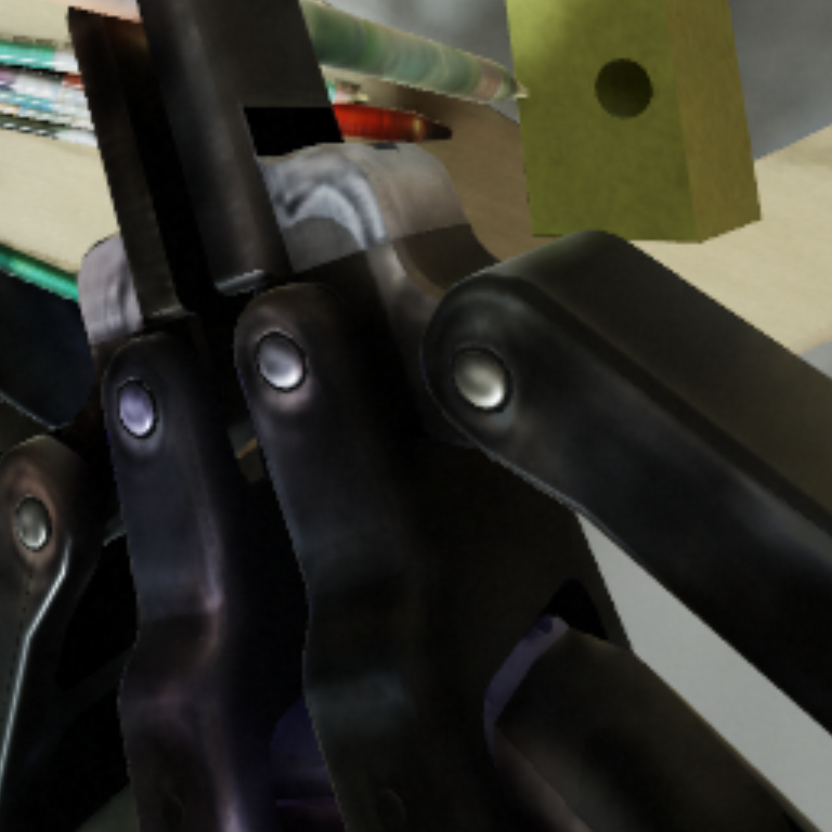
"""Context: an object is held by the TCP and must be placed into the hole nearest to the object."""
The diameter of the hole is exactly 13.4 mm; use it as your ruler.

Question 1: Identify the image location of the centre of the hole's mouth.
(623, 88)
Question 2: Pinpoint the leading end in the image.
(525, 92)
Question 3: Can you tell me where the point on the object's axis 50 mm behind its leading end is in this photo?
(398, 56)
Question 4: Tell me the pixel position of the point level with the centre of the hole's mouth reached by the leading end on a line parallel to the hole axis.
(601, 89)
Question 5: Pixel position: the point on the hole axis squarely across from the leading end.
(548, 92)
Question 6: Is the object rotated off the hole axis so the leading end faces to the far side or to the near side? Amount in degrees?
Far side, 7 deg
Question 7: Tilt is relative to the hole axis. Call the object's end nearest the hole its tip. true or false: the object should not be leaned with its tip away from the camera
true
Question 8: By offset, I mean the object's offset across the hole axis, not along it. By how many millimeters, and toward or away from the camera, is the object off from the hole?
5.2 mm away from the camera.
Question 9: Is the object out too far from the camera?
Yes
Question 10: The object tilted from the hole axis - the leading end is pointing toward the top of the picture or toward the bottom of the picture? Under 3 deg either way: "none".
Down
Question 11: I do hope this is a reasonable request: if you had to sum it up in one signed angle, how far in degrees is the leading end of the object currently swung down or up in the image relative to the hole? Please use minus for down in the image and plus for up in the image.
-8°
